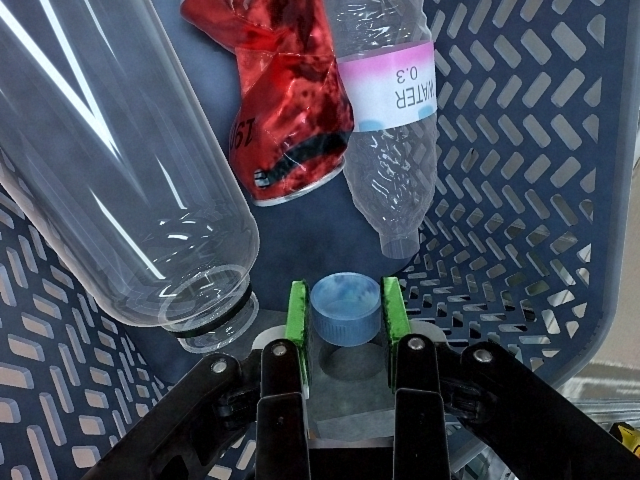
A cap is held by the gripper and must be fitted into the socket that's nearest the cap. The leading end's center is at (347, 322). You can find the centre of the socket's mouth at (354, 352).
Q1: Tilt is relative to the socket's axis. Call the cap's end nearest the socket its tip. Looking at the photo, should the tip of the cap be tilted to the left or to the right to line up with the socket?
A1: To the right.

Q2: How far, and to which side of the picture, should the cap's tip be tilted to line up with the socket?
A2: 8° to the right
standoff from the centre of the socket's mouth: 19.8 mm

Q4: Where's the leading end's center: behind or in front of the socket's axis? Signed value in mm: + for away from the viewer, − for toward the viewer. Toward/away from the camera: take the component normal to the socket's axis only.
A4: -2.4

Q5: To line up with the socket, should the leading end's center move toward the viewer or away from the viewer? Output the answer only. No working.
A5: away
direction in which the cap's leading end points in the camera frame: [0.07, 0.84, 0.54]

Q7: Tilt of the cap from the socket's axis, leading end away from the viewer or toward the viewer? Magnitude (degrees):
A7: away, 8 deg

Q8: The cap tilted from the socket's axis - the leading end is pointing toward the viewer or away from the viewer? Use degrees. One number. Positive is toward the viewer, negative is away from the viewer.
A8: -8
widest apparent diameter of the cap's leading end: 67 px
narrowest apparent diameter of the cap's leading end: 48 px
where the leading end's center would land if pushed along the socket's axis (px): (355, 356)
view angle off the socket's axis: 48 deg
